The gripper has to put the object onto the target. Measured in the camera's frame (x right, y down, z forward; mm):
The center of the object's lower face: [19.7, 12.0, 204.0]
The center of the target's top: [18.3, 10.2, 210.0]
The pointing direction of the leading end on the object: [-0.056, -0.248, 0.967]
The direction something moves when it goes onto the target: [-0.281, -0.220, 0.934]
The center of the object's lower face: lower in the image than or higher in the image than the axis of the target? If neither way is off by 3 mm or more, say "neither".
neither

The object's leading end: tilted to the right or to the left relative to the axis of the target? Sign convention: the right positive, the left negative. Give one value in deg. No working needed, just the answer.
+13.1

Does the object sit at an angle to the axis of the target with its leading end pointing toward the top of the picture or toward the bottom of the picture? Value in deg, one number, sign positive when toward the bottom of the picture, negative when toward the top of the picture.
-1.1

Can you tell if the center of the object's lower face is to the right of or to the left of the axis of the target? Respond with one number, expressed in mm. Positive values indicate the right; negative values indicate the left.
-0.4
